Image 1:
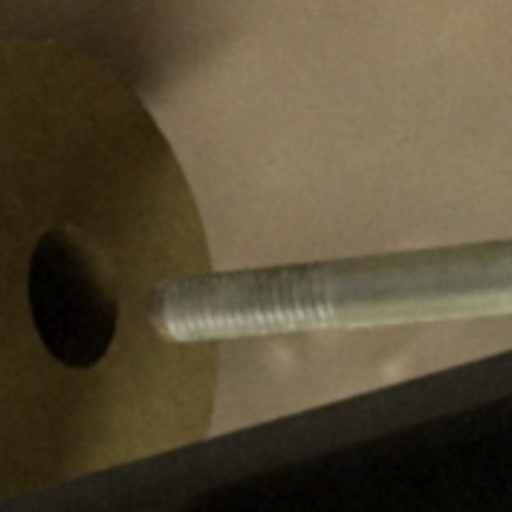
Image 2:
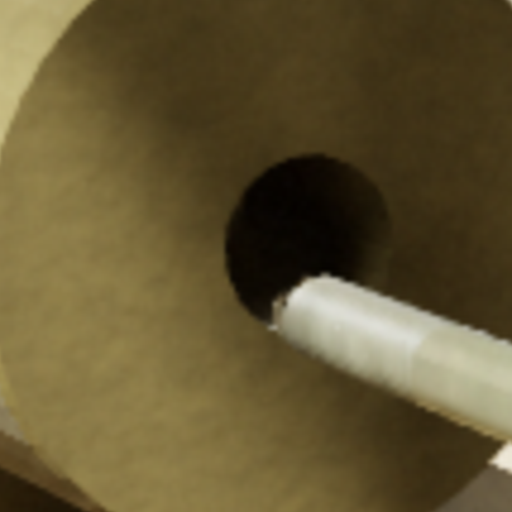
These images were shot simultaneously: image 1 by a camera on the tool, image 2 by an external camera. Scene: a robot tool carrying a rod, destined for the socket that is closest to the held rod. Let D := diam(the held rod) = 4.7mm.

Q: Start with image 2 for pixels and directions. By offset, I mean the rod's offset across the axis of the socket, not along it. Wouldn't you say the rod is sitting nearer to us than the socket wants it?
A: Yes
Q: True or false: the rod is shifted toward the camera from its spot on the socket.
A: True
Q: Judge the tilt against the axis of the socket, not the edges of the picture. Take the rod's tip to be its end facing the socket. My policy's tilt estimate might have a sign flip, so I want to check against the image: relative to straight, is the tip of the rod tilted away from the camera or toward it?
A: The tip is tilted away from the camera.
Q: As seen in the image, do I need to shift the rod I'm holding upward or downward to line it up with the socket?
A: upward
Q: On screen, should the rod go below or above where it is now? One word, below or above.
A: above
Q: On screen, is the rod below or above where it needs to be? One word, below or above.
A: below
